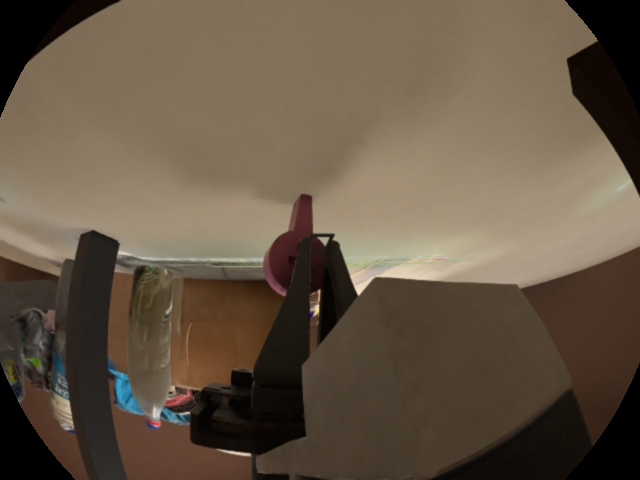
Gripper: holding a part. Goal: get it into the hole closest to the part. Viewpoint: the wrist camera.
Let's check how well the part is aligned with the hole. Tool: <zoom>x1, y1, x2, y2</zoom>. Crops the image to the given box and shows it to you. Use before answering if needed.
<zoom>260, 220, 360, 320</zoom>
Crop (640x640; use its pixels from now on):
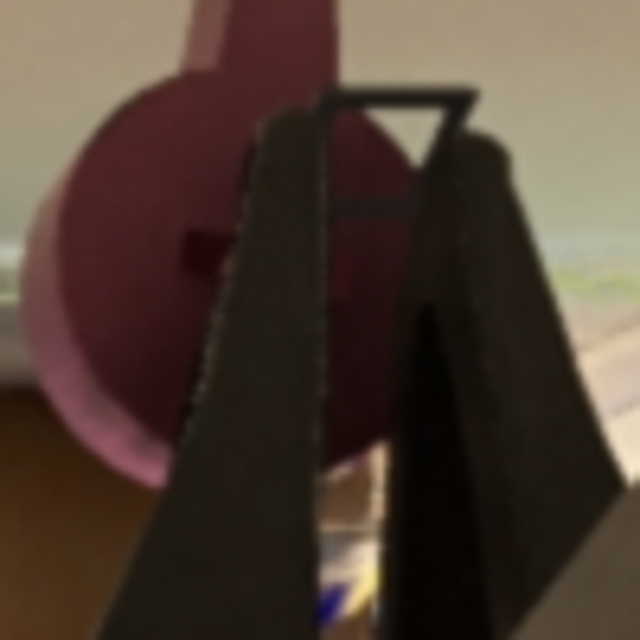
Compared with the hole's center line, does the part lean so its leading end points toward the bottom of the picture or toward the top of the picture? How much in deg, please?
down, 14.8 degrees
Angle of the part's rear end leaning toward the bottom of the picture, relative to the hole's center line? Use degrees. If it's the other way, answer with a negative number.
-14.8
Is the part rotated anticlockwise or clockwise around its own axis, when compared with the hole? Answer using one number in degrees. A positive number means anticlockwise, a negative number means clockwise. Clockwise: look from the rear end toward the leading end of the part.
7.9
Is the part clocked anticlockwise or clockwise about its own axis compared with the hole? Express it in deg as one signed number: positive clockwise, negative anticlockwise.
-7.9
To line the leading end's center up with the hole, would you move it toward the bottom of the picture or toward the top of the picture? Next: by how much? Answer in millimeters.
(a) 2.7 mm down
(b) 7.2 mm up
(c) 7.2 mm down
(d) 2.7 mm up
a
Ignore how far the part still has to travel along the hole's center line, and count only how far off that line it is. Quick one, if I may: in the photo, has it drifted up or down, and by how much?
Up, 2.7 mm
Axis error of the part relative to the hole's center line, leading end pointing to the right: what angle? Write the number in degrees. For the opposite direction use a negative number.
11.4
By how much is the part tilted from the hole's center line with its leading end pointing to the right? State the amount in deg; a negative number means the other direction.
11.4
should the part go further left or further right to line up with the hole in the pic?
further left
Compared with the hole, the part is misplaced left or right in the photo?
Right
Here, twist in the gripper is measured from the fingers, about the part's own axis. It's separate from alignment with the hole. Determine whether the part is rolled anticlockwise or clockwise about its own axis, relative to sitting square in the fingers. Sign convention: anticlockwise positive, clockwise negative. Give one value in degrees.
9.8
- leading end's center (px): [351, 212]
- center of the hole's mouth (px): [266, 264]
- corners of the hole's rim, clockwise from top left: [184, 226], [349, 257], [346, 301], [179, 271]
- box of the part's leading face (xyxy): [277, 206, 423, 218]
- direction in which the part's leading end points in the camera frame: [-0.23, 0.57, 0.79]
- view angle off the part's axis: 34.8 degrees
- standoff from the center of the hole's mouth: 11.1 mm
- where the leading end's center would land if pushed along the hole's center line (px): [305, 242]
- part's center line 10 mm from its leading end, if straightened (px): [398, 180]
